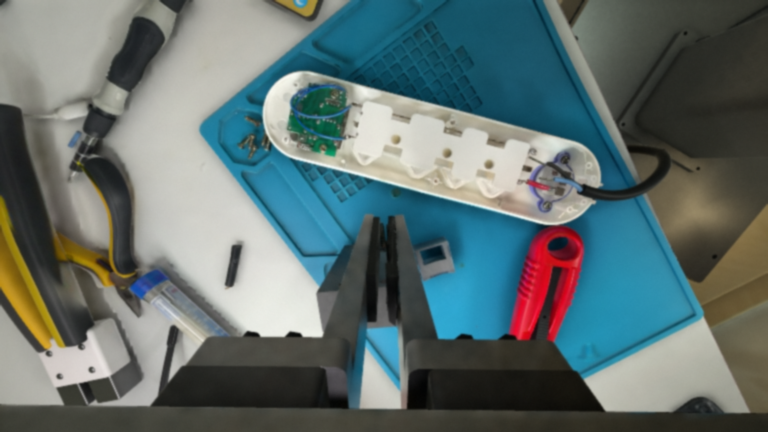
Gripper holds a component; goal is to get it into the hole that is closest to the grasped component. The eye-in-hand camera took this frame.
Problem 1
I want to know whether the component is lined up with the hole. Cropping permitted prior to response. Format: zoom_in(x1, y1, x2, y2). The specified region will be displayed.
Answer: zoom_in(340, 210, 450, 320)
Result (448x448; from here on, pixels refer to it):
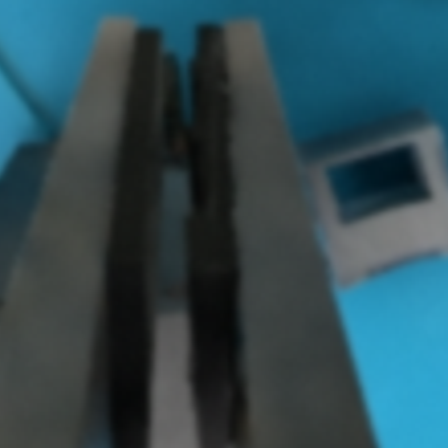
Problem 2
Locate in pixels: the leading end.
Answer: x=180, y=169
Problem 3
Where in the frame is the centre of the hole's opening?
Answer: x=190, y=289
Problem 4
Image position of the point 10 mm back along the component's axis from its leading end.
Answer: x=171, y=86
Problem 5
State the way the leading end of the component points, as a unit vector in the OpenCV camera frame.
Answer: [0.11, 0.98, 0.19]
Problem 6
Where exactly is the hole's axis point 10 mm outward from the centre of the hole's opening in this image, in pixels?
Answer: x=181, y=211
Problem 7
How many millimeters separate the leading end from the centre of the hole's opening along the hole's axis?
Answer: 15.8 mm
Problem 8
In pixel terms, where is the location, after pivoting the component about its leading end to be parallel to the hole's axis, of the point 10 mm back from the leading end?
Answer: x=171, y=86
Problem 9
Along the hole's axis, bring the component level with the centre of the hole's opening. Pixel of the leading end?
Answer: x=195, y=295
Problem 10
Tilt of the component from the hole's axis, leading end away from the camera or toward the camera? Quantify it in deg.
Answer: 0°
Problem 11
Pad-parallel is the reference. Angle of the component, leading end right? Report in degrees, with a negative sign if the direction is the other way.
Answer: +6
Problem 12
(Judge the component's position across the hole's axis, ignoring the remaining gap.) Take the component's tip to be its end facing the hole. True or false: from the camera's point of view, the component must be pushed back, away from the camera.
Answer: True
